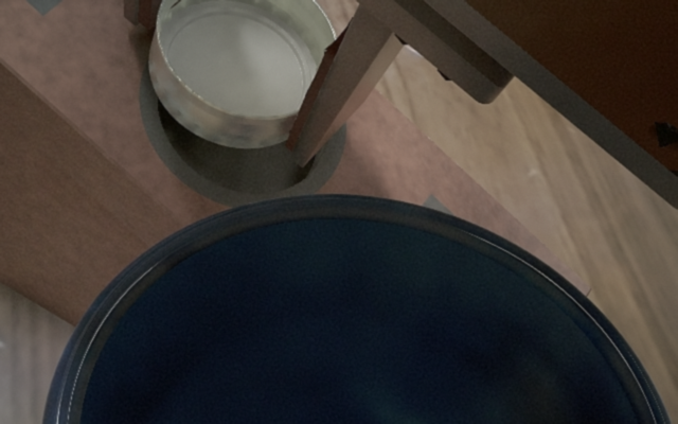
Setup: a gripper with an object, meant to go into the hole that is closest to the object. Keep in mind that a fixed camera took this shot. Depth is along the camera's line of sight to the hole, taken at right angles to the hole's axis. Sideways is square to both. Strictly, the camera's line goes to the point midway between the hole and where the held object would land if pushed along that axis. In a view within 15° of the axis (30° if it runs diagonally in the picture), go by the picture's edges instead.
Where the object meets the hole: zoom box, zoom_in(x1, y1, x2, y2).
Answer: zoom_in(0, 0, 420, 420)
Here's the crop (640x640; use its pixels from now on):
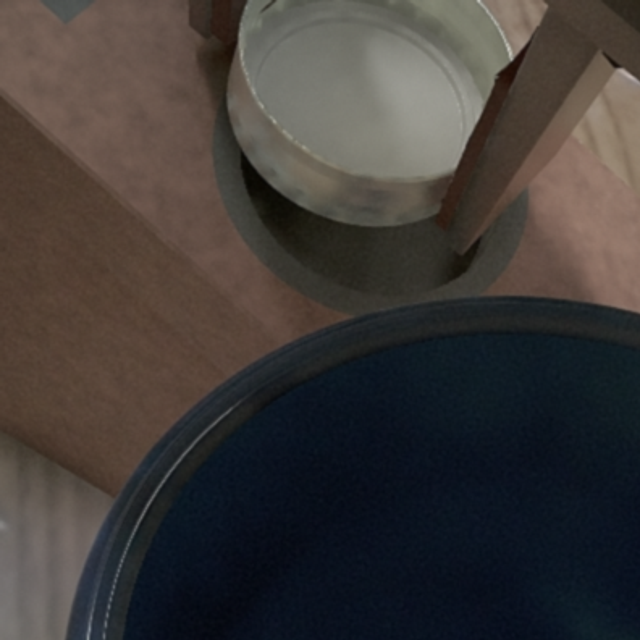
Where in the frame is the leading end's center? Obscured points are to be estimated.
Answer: (359, 113)
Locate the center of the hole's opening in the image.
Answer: (376, 166)
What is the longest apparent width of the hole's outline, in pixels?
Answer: 278 px
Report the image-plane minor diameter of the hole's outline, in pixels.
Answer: 234 px
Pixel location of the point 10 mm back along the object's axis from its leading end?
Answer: (375, 73)
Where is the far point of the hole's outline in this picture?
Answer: (439, 72)
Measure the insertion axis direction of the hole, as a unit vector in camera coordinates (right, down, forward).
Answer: [-0.38, 0.34, 0.86]
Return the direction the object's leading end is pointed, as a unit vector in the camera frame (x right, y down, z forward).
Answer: [-0.31, 0.44, 0.84]
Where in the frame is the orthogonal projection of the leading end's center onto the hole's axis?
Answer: (384, 155)
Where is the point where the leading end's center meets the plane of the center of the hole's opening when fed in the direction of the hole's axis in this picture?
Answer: (352, 124)
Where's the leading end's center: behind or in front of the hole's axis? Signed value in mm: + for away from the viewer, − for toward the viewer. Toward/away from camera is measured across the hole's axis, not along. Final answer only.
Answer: +3.6
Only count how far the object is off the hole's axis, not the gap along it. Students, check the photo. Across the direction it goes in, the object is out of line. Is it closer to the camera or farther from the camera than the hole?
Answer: Farther
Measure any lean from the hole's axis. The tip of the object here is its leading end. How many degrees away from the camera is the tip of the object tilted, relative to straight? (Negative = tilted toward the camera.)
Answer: -3°
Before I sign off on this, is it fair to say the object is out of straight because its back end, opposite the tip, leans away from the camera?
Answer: Yes
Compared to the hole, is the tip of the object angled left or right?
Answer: Right.
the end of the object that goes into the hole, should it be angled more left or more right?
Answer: left
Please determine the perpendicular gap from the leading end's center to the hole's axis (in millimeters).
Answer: 7.2 mm
